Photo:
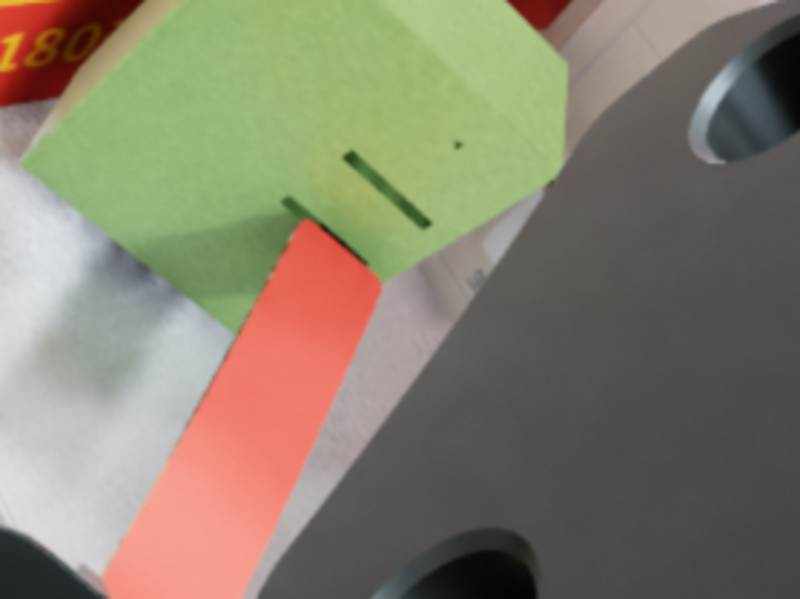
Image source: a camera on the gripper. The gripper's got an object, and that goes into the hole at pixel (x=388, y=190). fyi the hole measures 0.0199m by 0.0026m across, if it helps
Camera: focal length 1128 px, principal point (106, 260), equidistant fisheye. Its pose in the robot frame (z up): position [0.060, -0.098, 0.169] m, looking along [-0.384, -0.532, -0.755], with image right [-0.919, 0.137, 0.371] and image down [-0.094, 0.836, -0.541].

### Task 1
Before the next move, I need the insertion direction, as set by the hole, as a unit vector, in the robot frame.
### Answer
[-0.50, -0.86, 0.00]

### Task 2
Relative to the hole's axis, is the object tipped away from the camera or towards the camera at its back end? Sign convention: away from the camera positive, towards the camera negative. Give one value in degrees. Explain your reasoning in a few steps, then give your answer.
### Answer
If it were straight, the object would be seen about 44° from end-on
It's seen about 44° from end-on
Its back end leans 44 - 44 = 0°
Final answer: 0

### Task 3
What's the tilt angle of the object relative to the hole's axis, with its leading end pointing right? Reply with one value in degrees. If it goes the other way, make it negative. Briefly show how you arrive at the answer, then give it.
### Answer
Leading end at (342, 251)
50 mm back along its center line: (235, 467)
If it were straight, that would be at (270, 482)
The difference has a component of 38.5 px left
At about 6.86 px/mm, that's 38.5 / 6.86 = 5.6 mm
Its back end leans asin(5.6 / 50) = 6° that way, so its leading end points right
Final answer: 6

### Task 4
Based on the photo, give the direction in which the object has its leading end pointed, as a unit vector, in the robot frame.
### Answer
[-0.59, -0.80, 0.03]

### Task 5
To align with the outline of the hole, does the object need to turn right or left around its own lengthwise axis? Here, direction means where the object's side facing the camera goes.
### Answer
right

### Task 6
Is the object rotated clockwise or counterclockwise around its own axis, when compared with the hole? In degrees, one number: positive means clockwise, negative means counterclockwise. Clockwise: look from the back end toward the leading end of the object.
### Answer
-6

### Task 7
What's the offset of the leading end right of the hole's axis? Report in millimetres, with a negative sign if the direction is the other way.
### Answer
-4.7

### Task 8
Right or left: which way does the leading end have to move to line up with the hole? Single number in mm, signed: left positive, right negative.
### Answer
-4.7

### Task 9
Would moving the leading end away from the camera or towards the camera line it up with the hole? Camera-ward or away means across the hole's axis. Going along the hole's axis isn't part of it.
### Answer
towards

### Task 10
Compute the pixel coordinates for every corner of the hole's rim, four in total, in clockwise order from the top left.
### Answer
(341, 157), (351, 149), (433, 223), (422, 230)

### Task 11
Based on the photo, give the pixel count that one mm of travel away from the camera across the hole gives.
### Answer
4.5

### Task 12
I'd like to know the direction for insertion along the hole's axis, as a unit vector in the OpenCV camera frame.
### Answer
[0.34, -0.68, 0.65]

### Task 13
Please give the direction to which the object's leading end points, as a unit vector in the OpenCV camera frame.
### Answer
[0.45, -0.63, 0.63]

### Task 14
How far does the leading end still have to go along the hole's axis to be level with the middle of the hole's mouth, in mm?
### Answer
3.9 mm

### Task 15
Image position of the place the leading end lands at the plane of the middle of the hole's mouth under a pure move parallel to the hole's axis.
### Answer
(347, 236)

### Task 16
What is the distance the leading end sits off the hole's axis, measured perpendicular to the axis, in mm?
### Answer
13.6 mm

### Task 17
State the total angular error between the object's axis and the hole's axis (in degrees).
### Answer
6°
